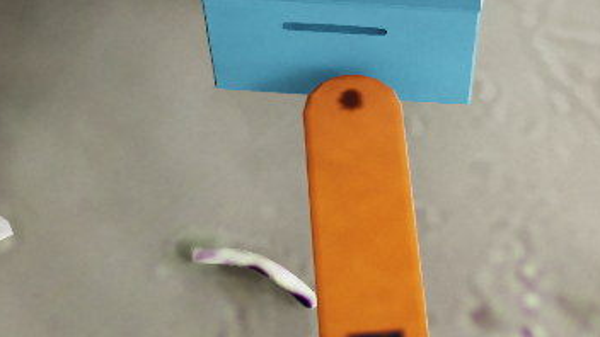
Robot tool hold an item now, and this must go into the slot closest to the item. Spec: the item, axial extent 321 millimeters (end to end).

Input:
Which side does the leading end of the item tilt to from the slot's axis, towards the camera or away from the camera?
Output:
towards

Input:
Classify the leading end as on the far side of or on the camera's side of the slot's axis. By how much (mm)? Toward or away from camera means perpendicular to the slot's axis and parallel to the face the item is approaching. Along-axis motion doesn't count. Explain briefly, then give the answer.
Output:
Leading end at (348, 75), slot at (333, 28)
Gap along the axis ≈ 1.4 mm
Pushed straight in, it lands at (349, 68)
Its miss has a component of 37.4 px away from the camera
Scale that way ≈ 4.45 px/mm
Offset = 37.4 / 4.45 = 8.4 mm
So: far side, 8.4 mm
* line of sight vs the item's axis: 54°
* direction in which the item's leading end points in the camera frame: [-0.11, -0.88, 0.46]
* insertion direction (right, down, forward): [0.05, -0.85, 0.53]
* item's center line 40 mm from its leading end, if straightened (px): (324, 306)
